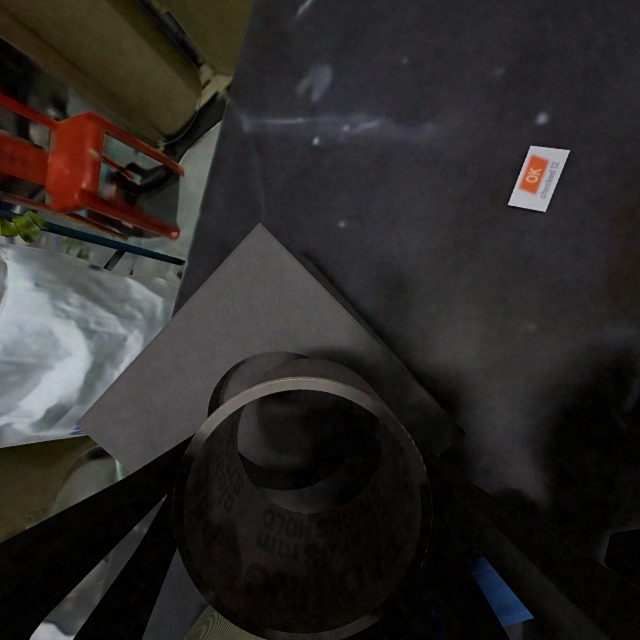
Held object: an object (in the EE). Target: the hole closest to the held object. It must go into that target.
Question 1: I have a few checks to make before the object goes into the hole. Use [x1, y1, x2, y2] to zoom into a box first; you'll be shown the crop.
[120, 250, 510, 640]
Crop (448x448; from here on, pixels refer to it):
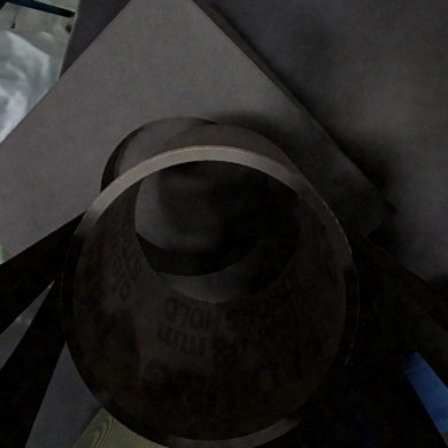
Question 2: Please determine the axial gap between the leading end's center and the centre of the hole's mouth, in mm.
10.1 mm
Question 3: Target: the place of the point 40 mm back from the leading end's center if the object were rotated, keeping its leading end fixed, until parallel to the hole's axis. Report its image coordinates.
[208, 298]
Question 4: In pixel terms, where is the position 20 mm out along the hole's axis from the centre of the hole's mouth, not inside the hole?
[175, 226]
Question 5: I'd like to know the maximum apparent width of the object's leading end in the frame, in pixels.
187 px
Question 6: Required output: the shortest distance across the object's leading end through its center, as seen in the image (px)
183 px
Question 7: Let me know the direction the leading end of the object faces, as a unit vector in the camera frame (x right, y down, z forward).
[0.01, 0.04, 1.00]
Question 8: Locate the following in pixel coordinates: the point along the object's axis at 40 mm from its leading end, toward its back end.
[211, 277]
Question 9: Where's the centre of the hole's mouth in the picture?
[184, 199]
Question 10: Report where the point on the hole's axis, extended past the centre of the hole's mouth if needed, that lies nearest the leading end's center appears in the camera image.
[180, 212]
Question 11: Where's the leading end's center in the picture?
[217, 216]
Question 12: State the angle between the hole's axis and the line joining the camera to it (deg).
33°
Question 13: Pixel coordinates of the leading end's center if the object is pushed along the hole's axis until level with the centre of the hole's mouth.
[219, 203]
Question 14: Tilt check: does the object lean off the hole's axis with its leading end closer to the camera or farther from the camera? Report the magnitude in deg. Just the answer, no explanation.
Farther, 10°
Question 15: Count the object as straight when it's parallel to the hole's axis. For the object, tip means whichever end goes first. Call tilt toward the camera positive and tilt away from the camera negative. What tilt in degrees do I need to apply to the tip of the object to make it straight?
+10°
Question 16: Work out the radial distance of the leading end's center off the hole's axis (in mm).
17.3 mm
